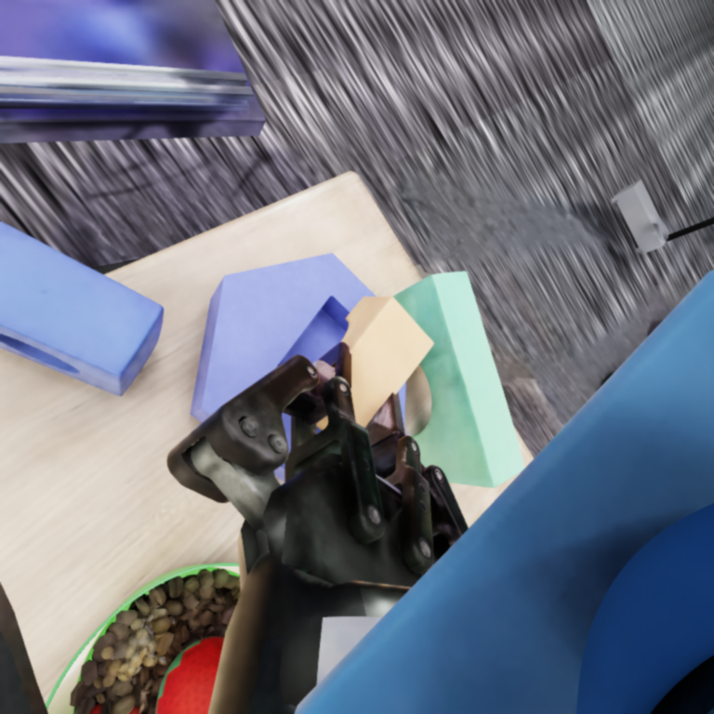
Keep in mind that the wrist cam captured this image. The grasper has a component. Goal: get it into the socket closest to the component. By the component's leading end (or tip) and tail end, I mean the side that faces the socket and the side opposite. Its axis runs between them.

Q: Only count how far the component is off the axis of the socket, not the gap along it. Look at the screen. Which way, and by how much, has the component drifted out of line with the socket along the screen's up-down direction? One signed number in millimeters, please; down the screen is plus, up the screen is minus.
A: +6.5 mm

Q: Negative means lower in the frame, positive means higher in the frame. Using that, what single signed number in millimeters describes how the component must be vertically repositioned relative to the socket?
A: +6.5 mm

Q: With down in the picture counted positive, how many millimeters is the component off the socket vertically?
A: 6.5 mm

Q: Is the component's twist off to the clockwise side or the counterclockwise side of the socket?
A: counterclockwise

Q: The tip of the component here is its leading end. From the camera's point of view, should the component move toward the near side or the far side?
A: Toward the near side.

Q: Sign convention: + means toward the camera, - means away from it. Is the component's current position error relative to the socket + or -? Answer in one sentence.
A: The error is -.

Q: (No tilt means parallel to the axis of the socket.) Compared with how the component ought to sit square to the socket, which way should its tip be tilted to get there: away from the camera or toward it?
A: Toward it

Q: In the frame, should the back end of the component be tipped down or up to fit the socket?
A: up

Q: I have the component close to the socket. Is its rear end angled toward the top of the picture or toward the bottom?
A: Bottom

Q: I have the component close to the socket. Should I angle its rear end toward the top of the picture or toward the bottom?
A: Top
